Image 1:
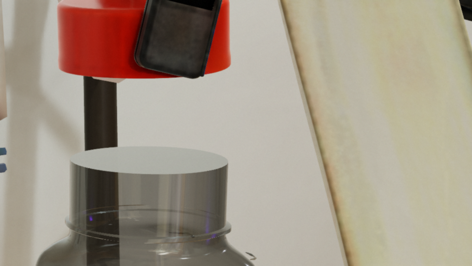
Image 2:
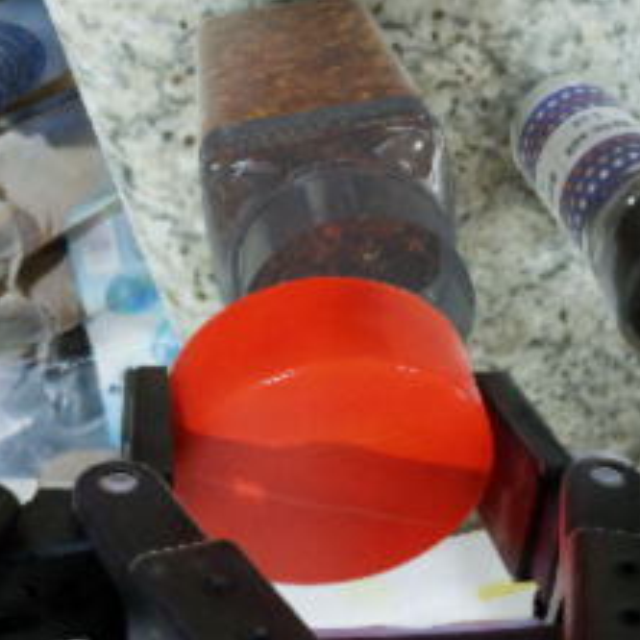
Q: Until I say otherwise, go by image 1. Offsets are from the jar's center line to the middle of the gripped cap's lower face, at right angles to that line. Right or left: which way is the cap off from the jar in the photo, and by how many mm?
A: Left, 1.6 mm
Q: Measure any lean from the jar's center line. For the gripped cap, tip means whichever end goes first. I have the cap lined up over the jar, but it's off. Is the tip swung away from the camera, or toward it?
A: Away from the camera.
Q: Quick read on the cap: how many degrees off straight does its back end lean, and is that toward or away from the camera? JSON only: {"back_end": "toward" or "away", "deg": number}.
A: {"back_end": "toward", "deg": 1.9}
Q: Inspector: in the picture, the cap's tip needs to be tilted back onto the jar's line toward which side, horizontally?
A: Left
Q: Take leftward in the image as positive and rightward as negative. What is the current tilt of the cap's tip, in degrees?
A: -3.0°
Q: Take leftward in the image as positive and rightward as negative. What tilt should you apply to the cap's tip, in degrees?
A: 3.0°
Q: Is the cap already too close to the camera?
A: No
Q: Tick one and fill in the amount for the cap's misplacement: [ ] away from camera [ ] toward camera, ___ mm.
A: Away from camera, 12.3 mm
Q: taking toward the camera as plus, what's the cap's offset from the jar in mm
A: -12.3 mm
